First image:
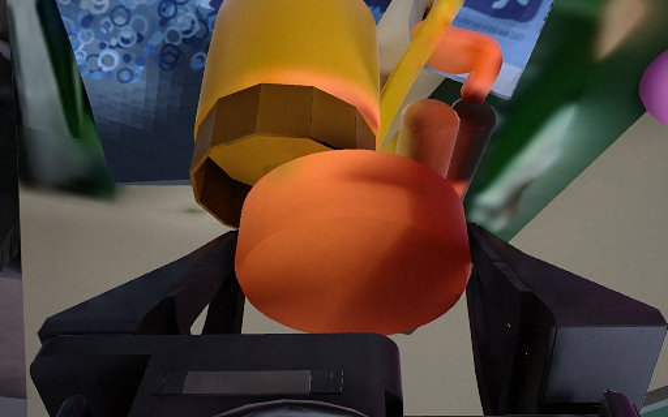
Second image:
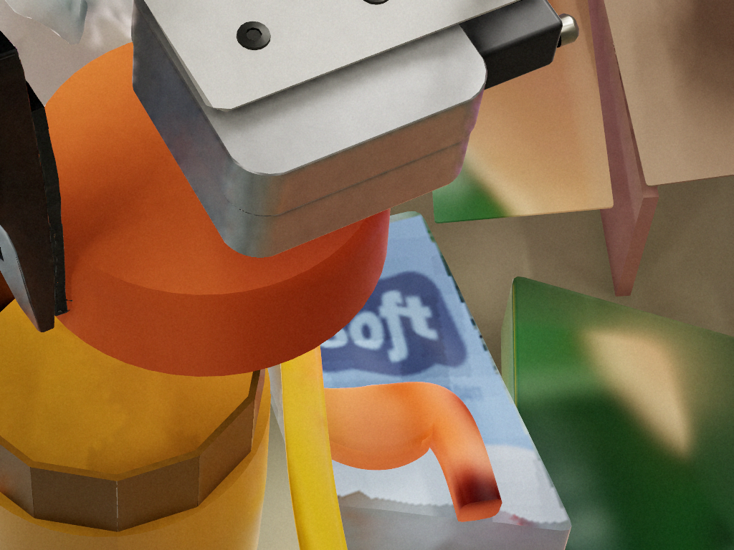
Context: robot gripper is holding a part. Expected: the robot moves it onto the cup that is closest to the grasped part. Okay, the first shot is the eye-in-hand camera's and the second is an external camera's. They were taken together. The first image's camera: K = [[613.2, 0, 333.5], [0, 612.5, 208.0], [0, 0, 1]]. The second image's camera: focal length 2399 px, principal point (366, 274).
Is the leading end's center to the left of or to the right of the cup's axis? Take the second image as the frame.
right
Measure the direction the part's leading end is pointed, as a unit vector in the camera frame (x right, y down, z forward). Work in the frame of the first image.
[0.02, -0.78, 0.63]
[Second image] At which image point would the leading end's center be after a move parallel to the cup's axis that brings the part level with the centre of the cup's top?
(205, 277)
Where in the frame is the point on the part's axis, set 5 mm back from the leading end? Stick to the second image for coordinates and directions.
(206, 218)
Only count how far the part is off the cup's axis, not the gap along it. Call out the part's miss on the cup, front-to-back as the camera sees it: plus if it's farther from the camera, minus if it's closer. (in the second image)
+14.3 mm
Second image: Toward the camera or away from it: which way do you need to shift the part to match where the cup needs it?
Toward
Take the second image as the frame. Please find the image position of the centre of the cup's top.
(106, 338)
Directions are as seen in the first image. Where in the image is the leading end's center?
(352, 224)
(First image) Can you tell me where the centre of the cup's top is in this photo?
(283, 193)
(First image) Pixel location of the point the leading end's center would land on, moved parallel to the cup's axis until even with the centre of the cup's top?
(352, 185)
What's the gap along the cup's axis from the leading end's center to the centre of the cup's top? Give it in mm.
15.2 mm
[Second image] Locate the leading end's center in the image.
(207, 234)
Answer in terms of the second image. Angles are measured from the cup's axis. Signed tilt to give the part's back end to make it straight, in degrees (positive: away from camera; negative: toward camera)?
-5°
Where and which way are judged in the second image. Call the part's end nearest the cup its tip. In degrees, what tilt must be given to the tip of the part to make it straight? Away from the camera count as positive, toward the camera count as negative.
+5°
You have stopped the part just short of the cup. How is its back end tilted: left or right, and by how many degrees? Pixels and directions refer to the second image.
Left, 2°
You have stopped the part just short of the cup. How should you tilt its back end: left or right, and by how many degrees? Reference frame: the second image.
Right, 2°
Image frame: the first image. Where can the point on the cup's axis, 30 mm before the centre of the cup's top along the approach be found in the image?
(276, 271)
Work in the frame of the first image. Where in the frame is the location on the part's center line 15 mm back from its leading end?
(352, 263)
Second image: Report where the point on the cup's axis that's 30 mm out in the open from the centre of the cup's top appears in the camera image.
(103, 253)
